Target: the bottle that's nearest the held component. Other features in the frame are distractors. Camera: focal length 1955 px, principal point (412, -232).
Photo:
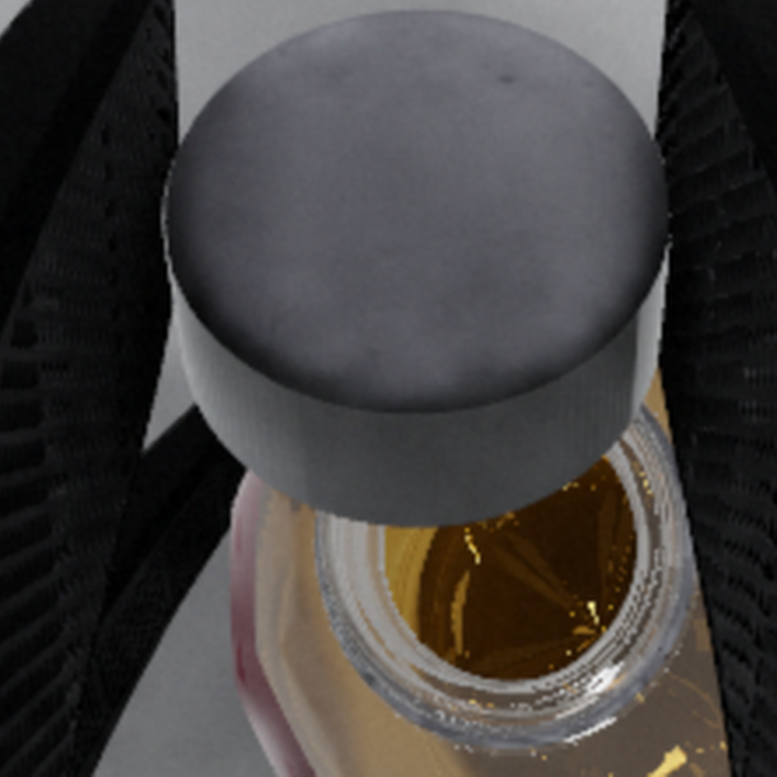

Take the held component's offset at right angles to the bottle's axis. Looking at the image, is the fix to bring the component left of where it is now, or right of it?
The fix is to bring it right.
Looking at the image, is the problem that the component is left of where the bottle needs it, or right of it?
It's left of it.
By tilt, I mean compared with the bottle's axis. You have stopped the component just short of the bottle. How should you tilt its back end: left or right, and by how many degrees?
Left, 5.0°
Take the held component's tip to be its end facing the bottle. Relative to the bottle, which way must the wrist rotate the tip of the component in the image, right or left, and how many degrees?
Right, 5.0 degrees
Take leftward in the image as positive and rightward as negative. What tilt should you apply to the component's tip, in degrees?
-5.0°
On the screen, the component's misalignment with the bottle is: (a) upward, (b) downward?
(a) upward
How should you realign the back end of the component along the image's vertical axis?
Tilt it down
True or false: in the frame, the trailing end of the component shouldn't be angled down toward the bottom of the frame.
False
